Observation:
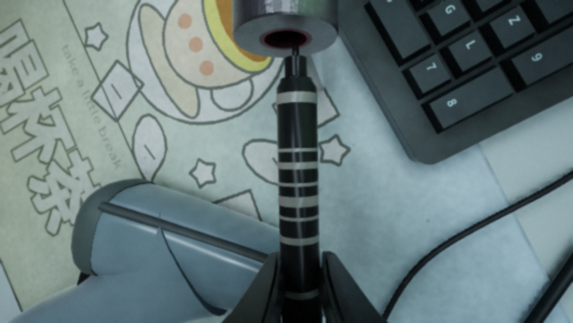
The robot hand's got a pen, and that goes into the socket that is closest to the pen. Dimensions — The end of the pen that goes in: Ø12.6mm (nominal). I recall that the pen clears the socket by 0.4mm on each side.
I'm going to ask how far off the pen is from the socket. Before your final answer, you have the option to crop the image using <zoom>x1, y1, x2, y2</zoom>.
<zoom>210, 0, 420, 210</zoom>
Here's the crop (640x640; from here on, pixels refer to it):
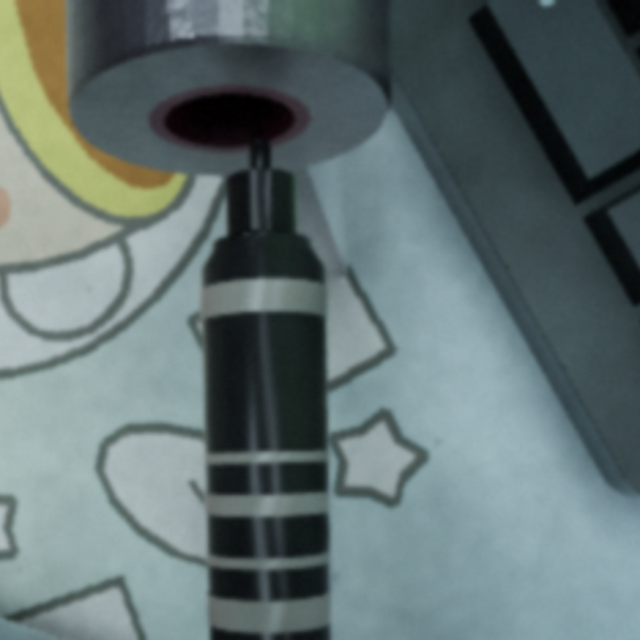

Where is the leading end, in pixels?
(259, 137)

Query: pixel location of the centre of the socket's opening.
(229, 122)

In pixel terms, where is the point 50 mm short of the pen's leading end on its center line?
(270, 638)

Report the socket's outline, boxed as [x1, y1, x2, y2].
[164, 93, 294, 146]

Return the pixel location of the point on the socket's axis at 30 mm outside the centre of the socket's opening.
(235, 415)

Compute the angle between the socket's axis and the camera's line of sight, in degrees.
68 degrees

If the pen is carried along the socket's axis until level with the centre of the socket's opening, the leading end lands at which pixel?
(259, 108)

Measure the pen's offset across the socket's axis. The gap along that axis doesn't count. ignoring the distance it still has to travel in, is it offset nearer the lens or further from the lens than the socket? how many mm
nearer the lens, 3.0 mm

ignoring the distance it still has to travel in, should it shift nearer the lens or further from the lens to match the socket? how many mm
further from the lens, 3.0 mm

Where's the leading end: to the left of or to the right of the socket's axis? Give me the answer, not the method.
Right

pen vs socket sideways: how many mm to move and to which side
3.0 mm, left
